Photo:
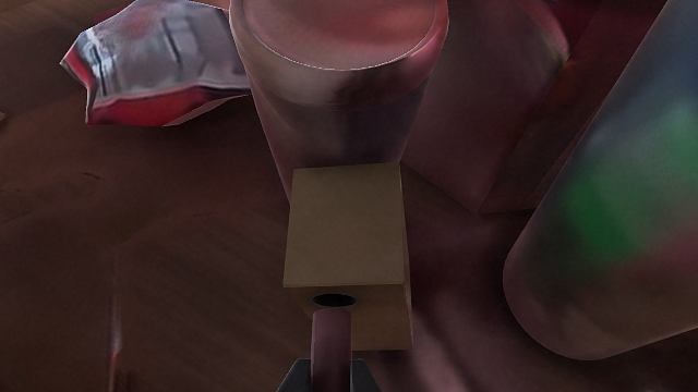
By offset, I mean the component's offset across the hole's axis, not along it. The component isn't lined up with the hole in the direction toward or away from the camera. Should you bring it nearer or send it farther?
Farther
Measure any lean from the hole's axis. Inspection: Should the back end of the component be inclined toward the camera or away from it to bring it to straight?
The back end should be inclined 6° away from the camera.
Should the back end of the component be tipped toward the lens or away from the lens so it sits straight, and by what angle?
Away from the lens, 6°
